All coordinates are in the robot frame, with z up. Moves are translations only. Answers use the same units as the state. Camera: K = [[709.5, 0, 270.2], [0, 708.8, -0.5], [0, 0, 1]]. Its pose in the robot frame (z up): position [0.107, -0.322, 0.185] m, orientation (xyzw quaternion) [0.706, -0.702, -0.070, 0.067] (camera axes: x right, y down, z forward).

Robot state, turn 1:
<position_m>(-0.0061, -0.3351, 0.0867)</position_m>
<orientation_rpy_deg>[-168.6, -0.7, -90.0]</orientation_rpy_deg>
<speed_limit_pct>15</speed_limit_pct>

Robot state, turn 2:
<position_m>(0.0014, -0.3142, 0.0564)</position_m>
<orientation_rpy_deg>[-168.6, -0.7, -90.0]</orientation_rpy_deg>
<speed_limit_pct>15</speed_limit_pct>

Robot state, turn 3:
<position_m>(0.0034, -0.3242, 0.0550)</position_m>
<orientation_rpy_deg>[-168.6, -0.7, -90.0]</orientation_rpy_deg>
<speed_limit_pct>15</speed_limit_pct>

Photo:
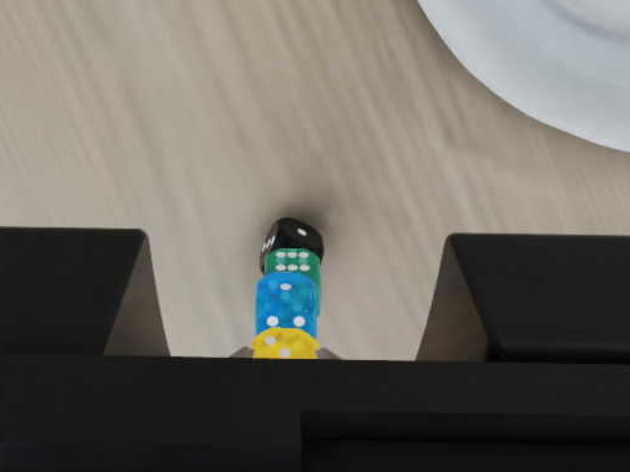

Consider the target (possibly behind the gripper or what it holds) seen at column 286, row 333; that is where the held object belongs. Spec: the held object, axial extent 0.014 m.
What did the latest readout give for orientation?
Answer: [-168.6, -0.7, -90.0]

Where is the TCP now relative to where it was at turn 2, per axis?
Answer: (0.0020, -0.0100, -0.0014)

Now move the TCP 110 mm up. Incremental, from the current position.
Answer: (0.0000, 0.0000, 0.1100)

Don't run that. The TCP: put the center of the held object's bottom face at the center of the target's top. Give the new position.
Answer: (0.0016, -0.3247, 0.0476)
